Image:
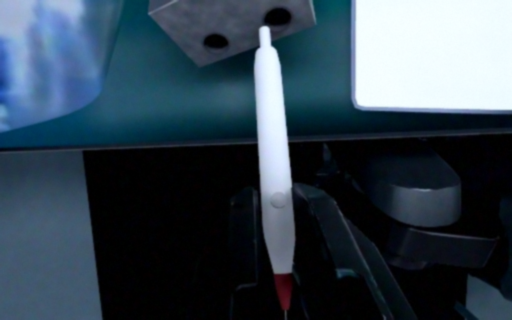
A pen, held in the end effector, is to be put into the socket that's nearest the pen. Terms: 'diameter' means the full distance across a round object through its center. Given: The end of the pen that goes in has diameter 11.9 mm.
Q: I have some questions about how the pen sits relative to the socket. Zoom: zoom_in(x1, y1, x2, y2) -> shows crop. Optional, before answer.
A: zoom_in(190, 0, 330, 140)
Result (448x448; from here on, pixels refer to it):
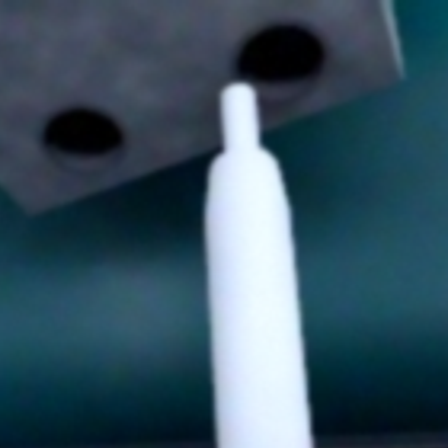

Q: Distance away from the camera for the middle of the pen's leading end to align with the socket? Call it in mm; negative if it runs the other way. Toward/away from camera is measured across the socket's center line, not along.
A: 3

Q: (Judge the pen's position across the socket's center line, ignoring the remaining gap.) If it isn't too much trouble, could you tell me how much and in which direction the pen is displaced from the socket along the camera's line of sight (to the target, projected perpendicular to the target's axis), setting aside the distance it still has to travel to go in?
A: 3 mm toward the camera

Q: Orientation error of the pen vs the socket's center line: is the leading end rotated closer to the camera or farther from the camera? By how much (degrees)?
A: Closer, 1 deg

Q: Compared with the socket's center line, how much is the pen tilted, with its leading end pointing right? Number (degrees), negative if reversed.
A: 0

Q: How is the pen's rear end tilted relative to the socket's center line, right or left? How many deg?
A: 0 deg
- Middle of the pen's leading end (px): [238, 97]
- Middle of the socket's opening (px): [280, 64]
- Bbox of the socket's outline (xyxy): [237, 25, 324, 99]
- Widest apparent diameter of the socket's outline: 89 px
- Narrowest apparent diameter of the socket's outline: 73 px
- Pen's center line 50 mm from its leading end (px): [259, 393]
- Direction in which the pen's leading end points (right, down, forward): [-0.04, -0.94, 0.35]
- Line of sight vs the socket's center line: 42 deg
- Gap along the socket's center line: 8 mm
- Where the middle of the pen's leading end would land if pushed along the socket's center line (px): [235, 56]
